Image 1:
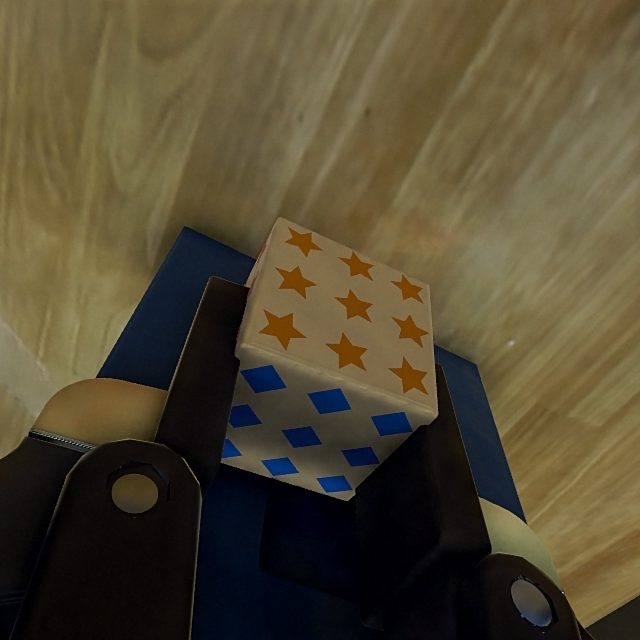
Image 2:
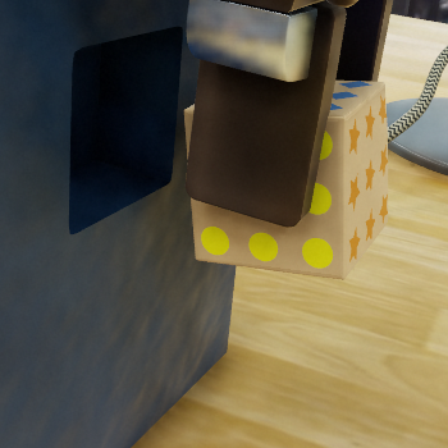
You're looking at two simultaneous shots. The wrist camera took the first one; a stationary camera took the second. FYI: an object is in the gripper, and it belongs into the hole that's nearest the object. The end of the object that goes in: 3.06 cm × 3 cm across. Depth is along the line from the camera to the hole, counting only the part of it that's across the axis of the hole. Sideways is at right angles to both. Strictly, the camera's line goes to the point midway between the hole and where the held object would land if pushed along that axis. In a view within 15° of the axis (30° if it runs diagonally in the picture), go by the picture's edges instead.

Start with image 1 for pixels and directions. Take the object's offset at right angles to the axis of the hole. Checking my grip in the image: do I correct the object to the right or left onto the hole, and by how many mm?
Right, 22.0 mm
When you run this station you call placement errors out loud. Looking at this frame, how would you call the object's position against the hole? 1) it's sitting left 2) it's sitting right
1
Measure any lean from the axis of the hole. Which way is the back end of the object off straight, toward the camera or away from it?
Toward the camera, by 9°.
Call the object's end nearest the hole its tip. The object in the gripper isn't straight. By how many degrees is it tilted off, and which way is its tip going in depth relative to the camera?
9°, tip away from the camera
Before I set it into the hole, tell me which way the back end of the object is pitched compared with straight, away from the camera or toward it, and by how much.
Toward the camera by 9°
